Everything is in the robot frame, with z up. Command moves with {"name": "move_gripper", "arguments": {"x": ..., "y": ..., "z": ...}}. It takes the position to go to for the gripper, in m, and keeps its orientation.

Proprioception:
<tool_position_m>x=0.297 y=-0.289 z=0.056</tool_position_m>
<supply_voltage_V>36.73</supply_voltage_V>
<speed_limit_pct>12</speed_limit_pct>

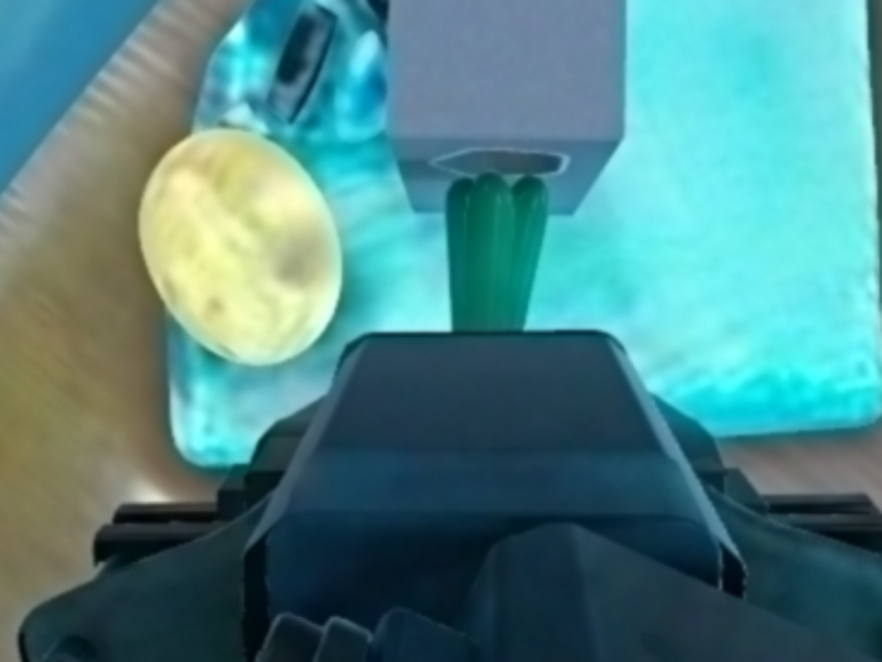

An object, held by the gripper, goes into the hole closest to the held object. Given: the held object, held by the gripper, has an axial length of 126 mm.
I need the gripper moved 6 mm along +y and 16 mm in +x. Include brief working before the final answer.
Now at x=0.297 y=-0.289 z=0.056
Move by x=0.016 y=0.006 z=0.000
x: 0.297 + 0.016 = 0.313
y: -0.289 + 0.006 = -0.283
z: 0.056 + 0.000 = 0.056
=> {"name": "move_gripper", "arguments": {"x": 0.313, "y": -0.283, "z": 0.056}}
